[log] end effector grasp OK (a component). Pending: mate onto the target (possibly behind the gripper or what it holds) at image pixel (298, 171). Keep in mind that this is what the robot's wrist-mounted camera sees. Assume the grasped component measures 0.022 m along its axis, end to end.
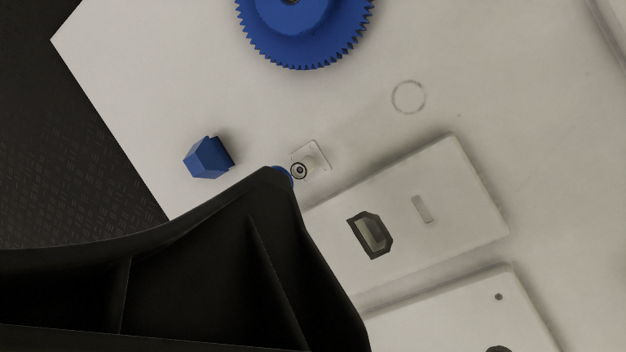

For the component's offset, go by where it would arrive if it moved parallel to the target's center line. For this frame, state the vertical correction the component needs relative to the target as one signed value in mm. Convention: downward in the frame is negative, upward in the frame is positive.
-1.2 mm
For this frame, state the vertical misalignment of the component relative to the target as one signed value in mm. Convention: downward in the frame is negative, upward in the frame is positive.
+1.2 mm
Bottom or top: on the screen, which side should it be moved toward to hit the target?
bottom
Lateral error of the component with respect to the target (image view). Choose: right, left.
Left
